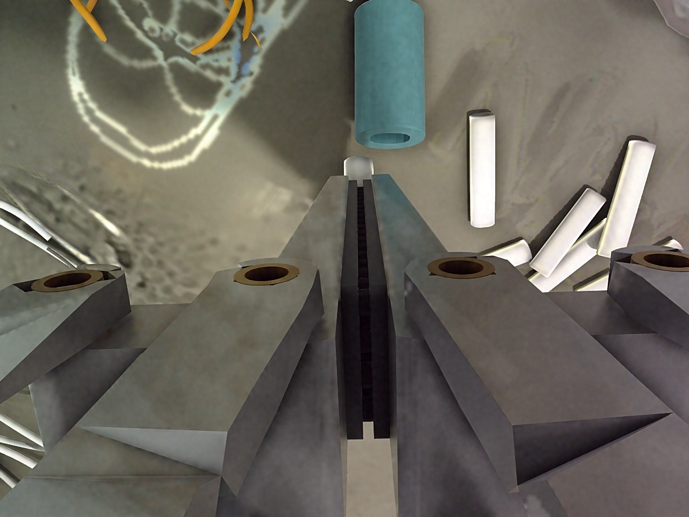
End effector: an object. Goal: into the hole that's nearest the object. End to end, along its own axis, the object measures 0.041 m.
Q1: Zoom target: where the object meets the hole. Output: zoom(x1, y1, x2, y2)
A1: zoom(290, 80, 470, 260)
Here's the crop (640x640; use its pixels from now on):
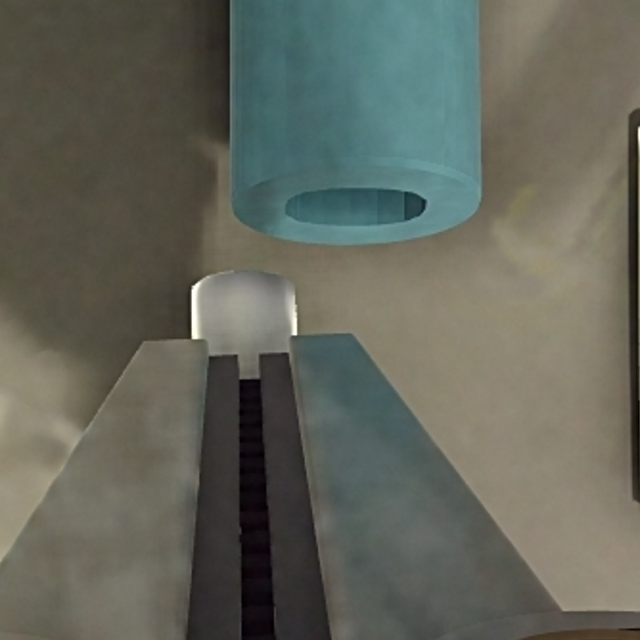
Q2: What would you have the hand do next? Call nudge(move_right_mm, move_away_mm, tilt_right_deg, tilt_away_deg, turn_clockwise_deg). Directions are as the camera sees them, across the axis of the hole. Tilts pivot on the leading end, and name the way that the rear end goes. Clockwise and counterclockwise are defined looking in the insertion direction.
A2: nudge(8.4, -4.2, -2, 14, 0)
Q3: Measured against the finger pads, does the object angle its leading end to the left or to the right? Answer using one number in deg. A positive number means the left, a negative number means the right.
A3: 0
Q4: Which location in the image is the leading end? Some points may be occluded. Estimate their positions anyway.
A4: (242, 288)
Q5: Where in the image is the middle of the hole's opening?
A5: (355, 207)
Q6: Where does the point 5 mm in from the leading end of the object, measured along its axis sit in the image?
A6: (245, 346)
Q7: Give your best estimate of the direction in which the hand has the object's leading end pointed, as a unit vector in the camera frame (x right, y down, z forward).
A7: [-0.03, -0.94, 0.35]
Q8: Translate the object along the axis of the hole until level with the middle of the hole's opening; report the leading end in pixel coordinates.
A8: (242, 227)
